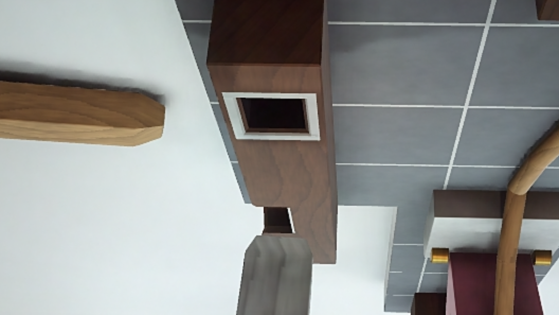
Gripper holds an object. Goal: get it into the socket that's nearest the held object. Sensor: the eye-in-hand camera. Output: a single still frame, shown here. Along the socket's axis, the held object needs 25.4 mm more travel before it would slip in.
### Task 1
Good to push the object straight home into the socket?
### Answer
No. Tilt the object's tail end 2° right and 11° away from the camera, pivoting on its leading end. Twist it 3° counterclockwise, as seen from its tail end. Move the object 2.8 mm left and 4.7 mm away from the camera. Then slide it straight in.
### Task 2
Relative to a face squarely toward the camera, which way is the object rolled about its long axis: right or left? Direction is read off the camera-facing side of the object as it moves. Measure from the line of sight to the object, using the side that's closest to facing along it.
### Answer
left
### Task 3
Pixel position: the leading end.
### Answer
(281, 252)
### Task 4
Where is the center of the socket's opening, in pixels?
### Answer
(273, 117)
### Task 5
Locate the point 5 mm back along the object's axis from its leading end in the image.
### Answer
(278, 282)
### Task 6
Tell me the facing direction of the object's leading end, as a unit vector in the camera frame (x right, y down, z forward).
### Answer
[0.05, -0.76, 0.64]
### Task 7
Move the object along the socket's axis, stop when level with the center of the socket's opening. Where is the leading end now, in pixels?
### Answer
(290, 106)
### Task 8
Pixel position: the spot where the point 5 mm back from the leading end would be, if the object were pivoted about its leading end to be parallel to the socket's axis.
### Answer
(279, 284)
